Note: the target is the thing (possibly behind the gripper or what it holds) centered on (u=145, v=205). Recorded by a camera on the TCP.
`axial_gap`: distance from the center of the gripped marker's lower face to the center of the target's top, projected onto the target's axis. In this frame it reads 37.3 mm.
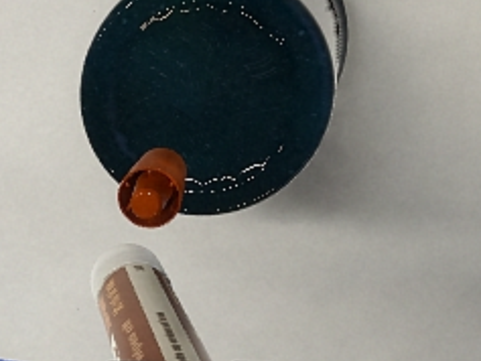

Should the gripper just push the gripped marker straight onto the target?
No. Swing the gripped marker's tail end 13.1° left and 13.7° farther from the camera, pivoting on its leading end. Shift the gripped marker 3.2 mm left and 4.2 mm closer to the camera. Then slide it straight on.
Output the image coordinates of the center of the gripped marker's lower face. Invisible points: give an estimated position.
[126, 278]
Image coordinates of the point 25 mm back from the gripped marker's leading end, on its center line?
[140, 311]
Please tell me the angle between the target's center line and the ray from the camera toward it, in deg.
22.4
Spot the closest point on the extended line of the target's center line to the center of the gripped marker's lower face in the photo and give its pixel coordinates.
[120, 259]
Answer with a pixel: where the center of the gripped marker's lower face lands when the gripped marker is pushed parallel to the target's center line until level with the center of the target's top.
[150, 222]
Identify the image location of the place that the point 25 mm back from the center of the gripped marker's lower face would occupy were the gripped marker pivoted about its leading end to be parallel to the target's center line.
[106, 324]
